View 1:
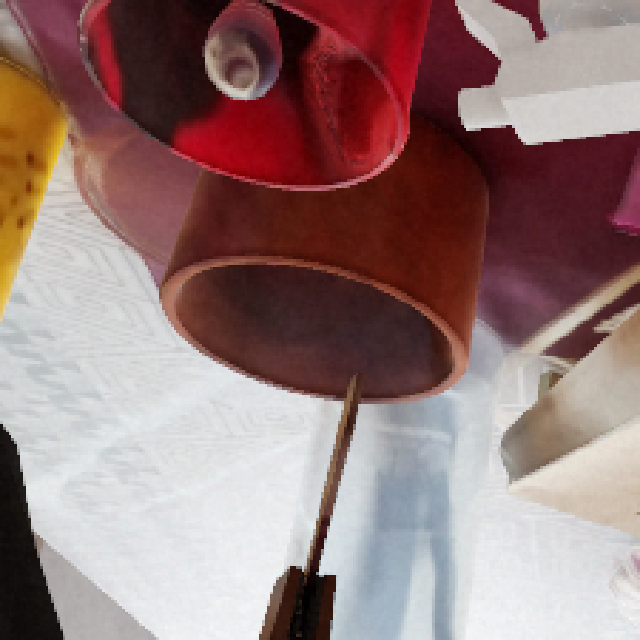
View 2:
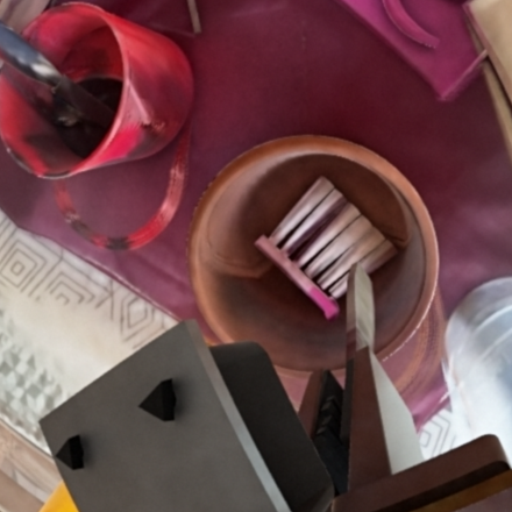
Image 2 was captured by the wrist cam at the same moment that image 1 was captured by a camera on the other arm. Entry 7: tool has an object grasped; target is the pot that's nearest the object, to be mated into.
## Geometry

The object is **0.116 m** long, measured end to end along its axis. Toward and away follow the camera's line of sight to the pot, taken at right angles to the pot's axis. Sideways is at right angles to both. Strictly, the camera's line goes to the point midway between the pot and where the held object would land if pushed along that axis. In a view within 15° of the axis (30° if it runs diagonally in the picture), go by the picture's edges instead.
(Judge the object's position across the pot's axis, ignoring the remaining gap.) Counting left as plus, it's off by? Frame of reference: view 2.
-25.6 mm
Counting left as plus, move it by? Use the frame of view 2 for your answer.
25.6 mm
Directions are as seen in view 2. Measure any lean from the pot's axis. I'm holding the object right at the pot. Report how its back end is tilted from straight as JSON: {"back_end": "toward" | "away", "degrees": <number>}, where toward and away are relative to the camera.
{"back_end": "away", "degrees": 3}
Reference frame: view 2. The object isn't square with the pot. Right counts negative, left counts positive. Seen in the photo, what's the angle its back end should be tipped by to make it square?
2°
